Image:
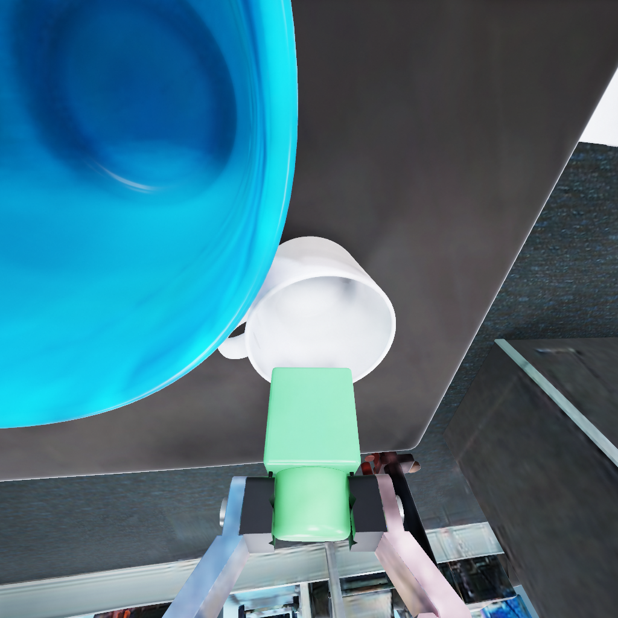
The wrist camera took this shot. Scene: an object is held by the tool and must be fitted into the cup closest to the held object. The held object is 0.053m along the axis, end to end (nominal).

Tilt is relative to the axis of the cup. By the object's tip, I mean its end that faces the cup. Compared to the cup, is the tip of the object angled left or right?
Right.
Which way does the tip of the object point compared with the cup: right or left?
Right
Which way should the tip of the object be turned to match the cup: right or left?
Left
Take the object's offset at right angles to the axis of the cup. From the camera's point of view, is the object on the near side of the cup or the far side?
The far side.
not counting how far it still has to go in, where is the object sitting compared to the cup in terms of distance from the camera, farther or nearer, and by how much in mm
farther, 19 mm
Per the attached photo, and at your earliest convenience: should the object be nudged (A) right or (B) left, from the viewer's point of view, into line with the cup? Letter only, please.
A
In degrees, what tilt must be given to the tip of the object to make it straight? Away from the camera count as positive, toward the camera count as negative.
+13°
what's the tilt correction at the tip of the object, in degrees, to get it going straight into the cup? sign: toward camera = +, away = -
-13°
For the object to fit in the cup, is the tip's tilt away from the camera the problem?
No
